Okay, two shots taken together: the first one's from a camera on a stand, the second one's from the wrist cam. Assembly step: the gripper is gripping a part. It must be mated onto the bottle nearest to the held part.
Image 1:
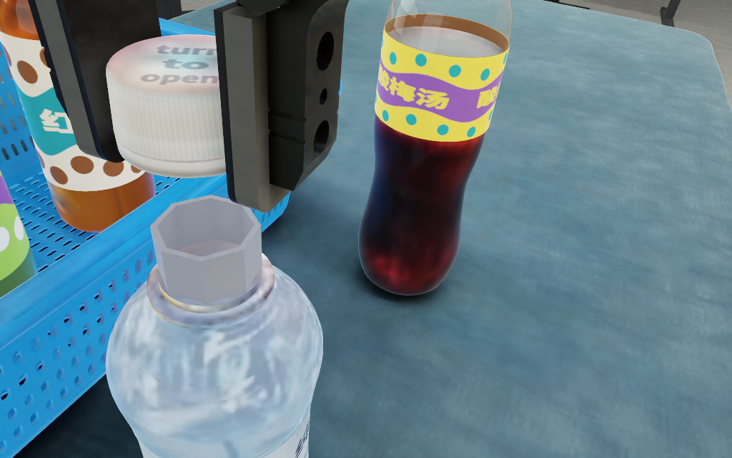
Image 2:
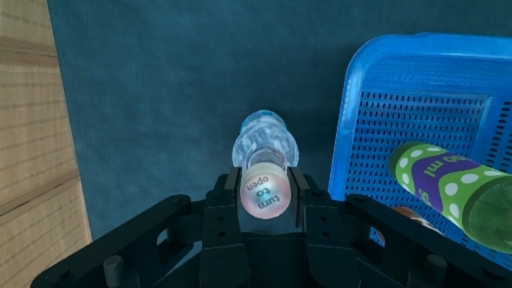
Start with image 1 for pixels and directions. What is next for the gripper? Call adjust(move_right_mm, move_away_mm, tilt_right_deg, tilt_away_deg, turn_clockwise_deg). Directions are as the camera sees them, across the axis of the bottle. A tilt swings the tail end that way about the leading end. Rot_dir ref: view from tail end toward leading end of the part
adjust(-0.4, 2.7, 1, 0, 0)
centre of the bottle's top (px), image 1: [206, 225]
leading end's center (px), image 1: [198, 138]
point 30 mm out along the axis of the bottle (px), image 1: [193, 111]
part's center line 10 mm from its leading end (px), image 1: [192, 92]
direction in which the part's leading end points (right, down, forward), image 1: [-0.08, 0.78, 0.62]
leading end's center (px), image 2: [264, 185]
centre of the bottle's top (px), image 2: [266, 173]
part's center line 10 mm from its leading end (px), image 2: [265, 191]
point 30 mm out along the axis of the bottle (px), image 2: [268, 191]
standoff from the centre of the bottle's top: 25.2 mm
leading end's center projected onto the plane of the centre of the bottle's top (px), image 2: [264, 171]
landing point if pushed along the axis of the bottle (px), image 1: [208, 232]

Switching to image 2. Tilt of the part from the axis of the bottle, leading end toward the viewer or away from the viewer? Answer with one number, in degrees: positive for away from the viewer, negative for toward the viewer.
0.7
